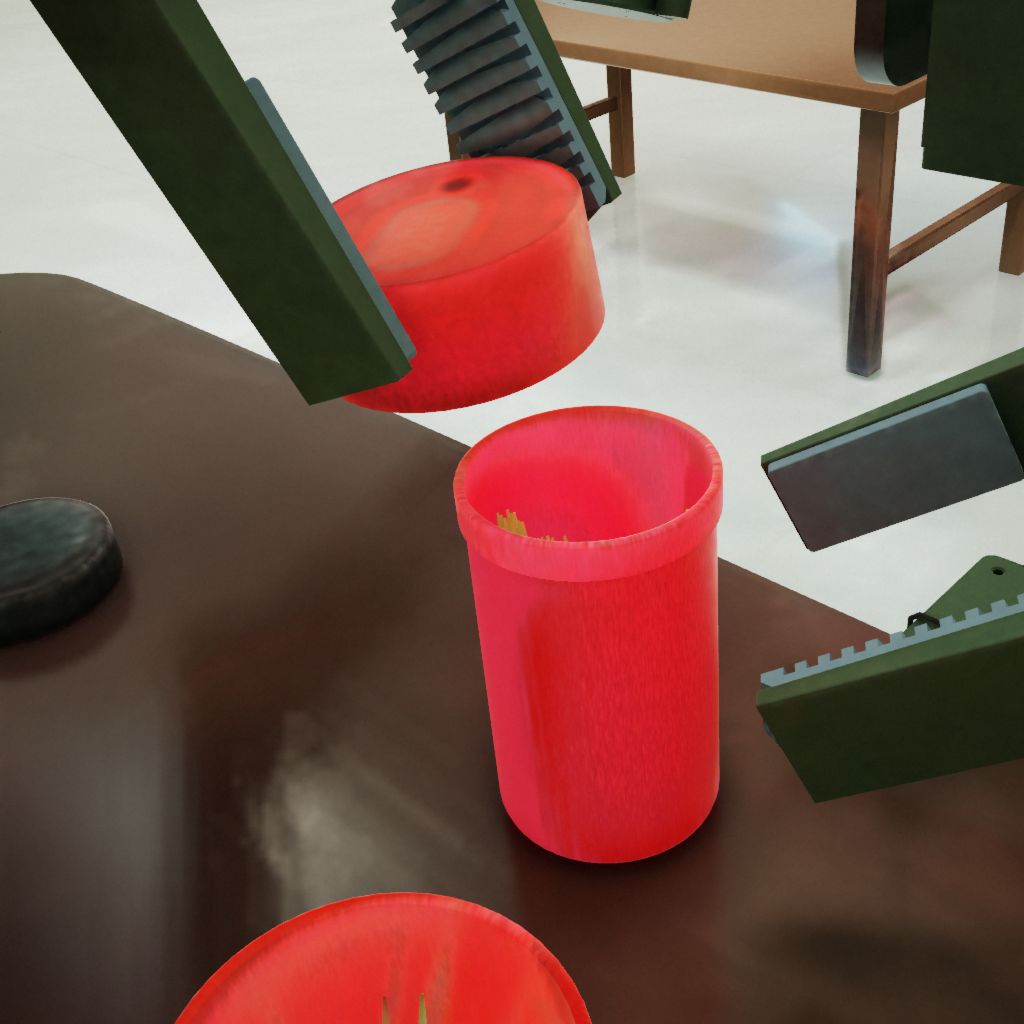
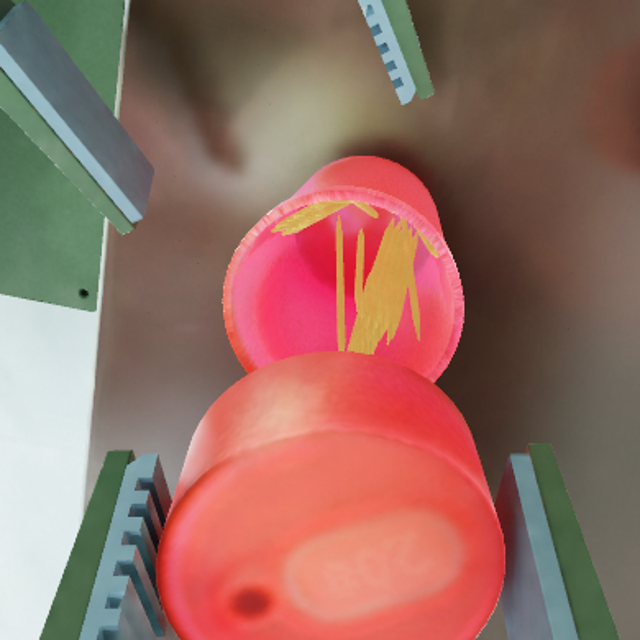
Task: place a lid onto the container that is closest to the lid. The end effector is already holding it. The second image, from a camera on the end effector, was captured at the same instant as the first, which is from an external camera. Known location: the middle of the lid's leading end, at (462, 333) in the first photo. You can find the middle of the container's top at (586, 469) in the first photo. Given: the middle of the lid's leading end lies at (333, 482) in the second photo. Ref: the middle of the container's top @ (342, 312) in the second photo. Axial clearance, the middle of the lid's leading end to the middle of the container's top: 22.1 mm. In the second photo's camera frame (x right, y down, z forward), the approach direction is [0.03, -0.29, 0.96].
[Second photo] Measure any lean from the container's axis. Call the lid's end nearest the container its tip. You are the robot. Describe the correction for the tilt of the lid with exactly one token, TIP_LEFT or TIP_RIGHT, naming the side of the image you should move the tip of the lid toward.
TIP_RIGHT

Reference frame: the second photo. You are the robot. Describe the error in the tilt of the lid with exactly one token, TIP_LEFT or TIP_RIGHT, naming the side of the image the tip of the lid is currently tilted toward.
TIP_LEFT

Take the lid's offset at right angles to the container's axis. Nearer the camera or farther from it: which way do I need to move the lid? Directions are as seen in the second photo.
Nearer the camera.

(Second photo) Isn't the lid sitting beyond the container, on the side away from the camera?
Yes
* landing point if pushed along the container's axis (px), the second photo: (344, 421)
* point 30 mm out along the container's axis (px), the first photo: (575, 314)
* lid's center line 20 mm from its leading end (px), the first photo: (435, 229)
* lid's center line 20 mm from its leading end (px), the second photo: (333, 567)

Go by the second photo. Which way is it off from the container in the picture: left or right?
Right

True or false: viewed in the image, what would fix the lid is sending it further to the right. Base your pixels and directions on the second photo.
False
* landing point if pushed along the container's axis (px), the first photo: (476, 440)
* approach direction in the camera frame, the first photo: [0.09, 0.83, 0.55]

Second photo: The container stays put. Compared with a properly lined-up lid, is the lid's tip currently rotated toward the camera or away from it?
The tip is rotated 2.4° toward the camera.

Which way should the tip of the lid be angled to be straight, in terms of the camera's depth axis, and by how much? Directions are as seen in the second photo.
Away from the camera, 2.4°
